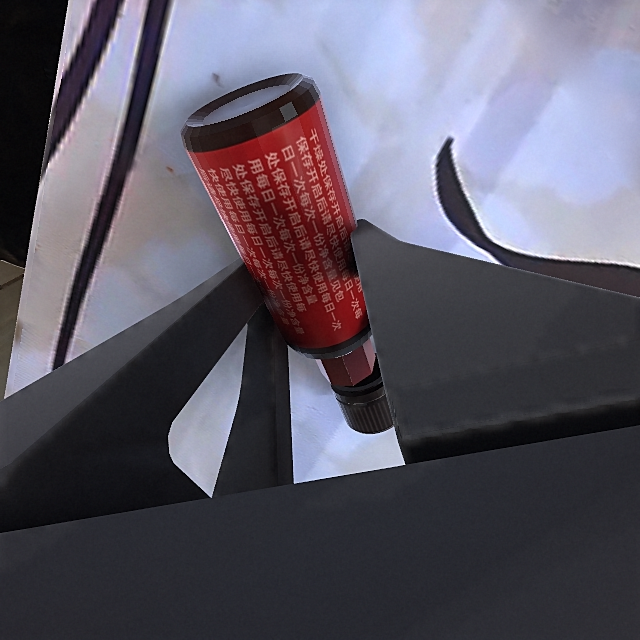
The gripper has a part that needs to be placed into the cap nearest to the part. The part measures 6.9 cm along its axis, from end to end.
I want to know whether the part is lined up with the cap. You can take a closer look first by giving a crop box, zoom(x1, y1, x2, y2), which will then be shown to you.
zoom(190, 200, 470, 480)
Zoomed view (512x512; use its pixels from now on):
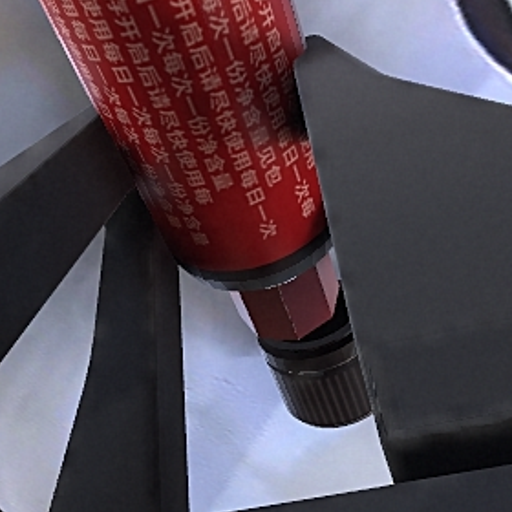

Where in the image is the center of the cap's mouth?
[312, 313]

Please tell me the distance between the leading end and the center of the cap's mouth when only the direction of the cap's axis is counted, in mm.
8

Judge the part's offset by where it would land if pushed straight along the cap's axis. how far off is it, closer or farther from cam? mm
closer, 6 mm

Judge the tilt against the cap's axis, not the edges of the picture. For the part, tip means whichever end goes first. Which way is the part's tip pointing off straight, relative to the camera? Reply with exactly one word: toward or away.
away

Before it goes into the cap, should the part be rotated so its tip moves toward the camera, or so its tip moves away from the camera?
It should be rotated so its tip moves toward the camera.

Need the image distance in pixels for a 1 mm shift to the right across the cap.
6.2

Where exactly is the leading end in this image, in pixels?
[289, 300]

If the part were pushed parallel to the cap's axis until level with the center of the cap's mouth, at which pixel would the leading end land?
[304, 341]

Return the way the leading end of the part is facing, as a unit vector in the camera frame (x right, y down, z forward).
[0.30, 0.72, 0.63]

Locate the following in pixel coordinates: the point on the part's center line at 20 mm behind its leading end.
[251, 202]

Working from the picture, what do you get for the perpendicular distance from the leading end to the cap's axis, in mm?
7
